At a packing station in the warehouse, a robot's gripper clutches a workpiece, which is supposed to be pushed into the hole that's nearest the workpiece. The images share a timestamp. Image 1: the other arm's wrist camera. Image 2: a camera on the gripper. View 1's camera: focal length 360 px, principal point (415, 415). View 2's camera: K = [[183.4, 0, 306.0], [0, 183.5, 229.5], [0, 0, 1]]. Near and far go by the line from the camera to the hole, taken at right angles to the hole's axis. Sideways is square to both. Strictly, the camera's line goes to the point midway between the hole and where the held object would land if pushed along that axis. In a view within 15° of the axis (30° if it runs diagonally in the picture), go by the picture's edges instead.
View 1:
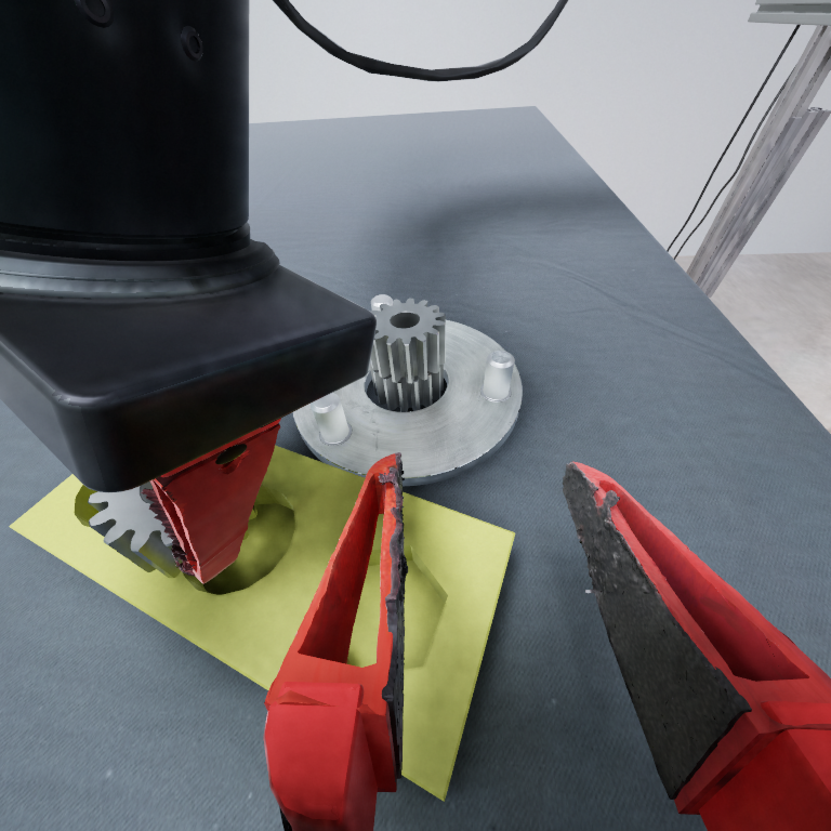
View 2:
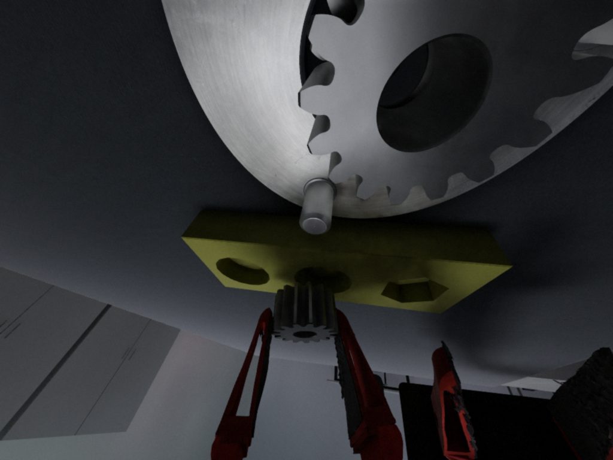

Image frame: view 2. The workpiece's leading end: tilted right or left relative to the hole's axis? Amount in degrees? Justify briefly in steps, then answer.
Leading end at (304, 295)
20 mm back along its center line: (304, 325)
If it were straight, that would be at (300, 325)
The difference has a component of 4.5 px right
At about 1.52 px/mm, that's 4.5 / 1.52 = 3.0 mm
Its tail end leans asin(3.0 / 20) = 9° that way, so its leading end points left
Final answer: 9° left
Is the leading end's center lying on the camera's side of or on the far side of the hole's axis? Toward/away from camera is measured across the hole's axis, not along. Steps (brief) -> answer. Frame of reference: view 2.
View 2: leading end at (304, 295), hole at (322, 281)
View 1: leading end at (196, 517), hole at (239, 534)
Let g be the gap along the axis, d the offset away from view 2's camera, and s the offset to the right in view 2
s ≈ -11.5 mm
In view 2 it looks 11.4 mm out along the axis: 0.9 g + 0.43 d + 0.02 s = 11.4
In view 1 it looks 5.8 mm across the axis (down is positive): 0.99 d - 0.17 s = 5.8
Solving: g = 11.1 mm, d = 3.9 mm
Final answer: far side
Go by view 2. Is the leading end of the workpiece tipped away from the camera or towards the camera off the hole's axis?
away
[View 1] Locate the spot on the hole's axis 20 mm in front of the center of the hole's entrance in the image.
(215, 510)
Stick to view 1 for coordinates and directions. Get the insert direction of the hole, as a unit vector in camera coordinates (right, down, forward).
[0.06, 0.66, 0.75]
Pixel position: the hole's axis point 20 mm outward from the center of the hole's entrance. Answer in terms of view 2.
(319, 309)
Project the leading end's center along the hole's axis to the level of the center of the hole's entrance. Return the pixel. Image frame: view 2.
(307, 281)
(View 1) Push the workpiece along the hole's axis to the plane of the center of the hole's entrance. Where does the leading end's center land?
(211, 530)
